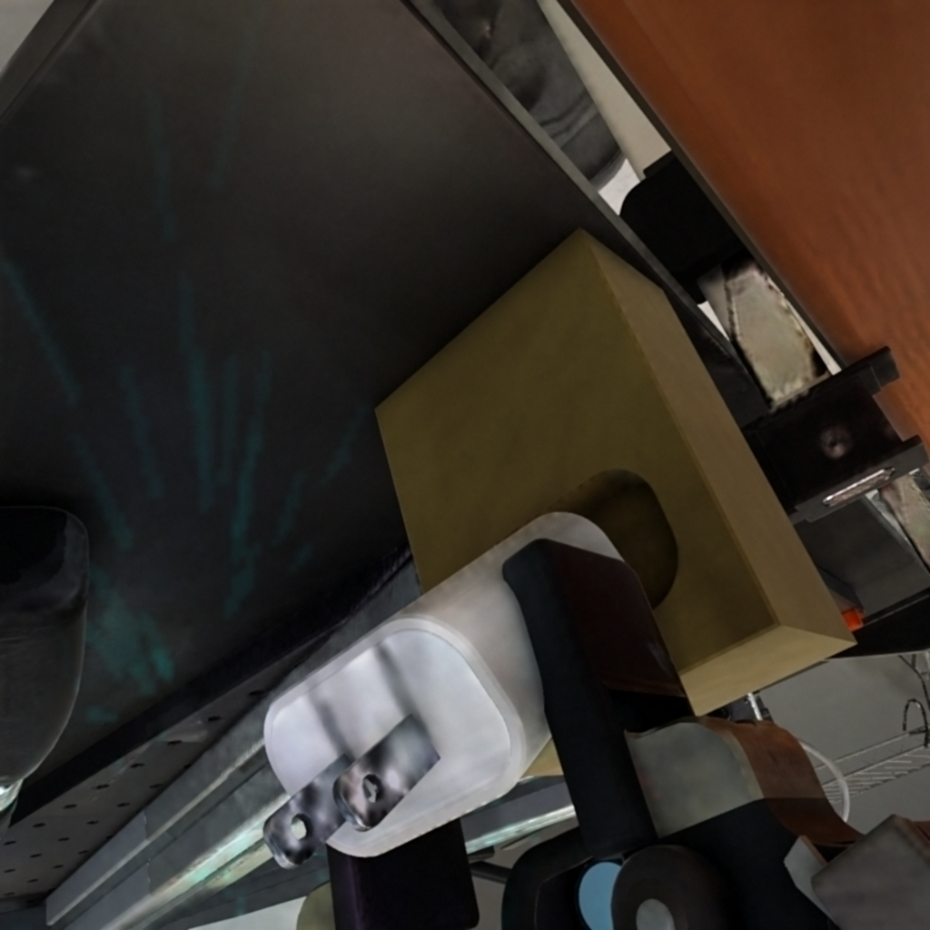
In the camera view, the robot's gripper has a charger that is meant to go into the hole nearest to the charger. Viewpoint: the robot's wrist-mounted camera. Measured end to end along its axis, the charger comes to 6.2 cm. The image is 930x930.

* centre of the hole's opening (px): [569, 572]
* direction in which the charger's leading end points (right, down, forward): [0.46, -0.21, 0.86]
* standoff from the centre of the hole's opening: 11.7 mm
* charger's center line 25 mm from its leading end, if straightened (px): [428, 587]
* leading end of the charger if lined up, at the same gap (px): [530, 562]
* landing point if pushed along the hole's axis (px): [572, 614]
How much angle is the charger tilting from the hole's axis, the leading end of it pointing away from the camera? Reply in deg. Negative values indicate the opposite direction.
18.4
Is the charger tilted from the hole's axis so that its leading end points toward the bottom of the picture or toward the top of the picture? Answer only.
up
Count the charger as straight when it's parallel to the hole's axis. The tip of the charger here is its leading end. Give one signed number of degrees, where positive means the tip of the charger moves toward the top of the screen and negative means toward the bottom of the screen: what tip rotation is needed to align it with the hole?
-23.7
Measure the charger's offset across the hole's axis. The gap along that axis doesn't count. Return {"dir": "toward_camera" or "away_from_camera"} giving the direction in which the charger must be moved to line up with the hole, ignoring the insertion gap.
{"dir": "away_from_camera"}
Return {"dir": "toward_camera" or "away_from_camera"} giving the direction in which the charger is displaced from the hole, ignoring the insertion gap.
{"dir": "toward_camera"}
